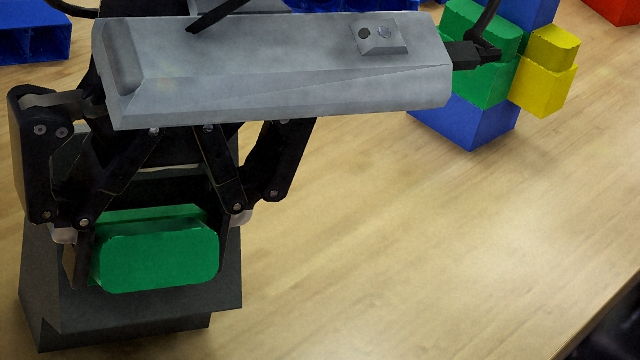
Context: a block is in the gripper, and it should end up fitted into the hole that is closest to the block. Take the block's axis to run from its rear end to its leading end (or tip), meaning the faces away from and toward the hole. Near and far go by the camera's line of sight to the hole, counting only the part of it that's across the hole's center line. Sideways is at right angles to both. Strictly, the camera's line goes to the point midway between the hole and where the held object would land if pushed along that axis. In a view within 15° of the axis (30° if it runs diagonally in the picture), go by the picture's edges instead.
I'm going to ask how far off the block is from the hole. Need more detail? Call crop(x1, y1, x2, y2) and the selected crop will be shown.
crop(10, 90, 260, 340)
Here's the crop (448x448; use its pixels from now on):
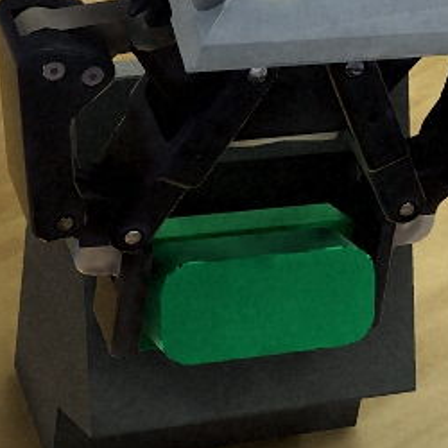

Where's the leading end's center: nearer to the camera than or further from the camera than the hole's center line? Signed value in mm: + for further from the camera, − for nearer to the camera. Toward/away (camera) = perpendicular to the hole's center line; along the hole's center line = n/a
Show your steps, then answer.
Leading end at (224, 266), hole at (246, 222)
Gap along the axis ≈ 4.1 mm
Pushed straight in, it lands at (219, 263)
Its miss has a component of 3.1 px nearer to the camera
Scale that way ≈ 3.31 px/mm
Offset = 3.1 / 3.31 = 0.9 mm
Final answer: -0.9

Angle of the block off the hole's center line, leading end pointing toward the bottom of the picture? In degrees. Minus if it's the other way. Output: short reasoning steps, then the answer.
Leading end at (224, 266)
30 mm back along its center line: (258, 295)
If it were straight, that would be at (260, 286)
The difference has a component of 8.3 px toward the bottom of the picture
At about 3.75 px/mm, that's 8.3 / 3.75 = 2.2 mm
Its rear end leans asin(2.2 / 30) = 4° that way, so its leading end points toward the top of the picture
Final answer: -4
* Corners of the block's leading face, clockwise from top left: (112, 223), (330, 202), (329, 307), (115, 332)
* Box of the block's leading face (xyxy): [112, 202, 330, 332]
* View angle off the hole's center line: 22 deg
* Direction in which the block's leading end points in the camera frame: [-0.44, -0.22, 0.87]
